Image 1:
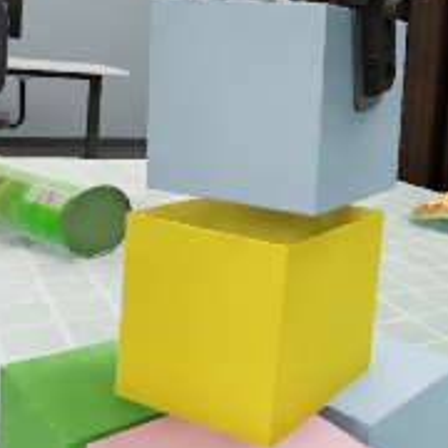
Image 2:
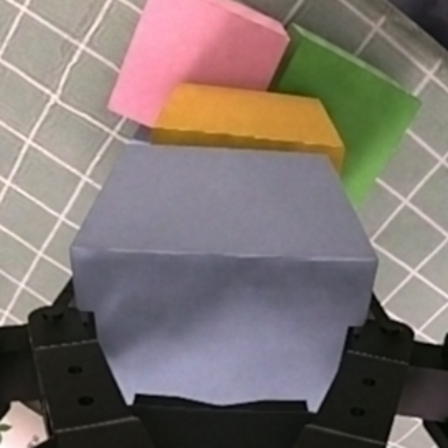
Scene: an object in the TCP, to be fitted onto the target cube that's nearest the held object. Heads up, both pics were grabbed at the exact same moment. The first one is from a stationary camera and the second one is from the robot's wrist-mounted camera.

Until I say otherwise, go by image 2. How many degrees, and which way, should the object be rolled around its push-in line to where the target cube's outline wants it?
3° clockwise.
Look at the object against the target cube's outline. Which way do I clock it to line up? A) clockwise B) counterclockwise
A
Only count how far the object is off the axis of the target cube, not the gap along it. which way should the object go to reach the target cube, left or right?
right
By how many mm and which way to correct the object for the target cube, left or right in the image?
5.4 mm right
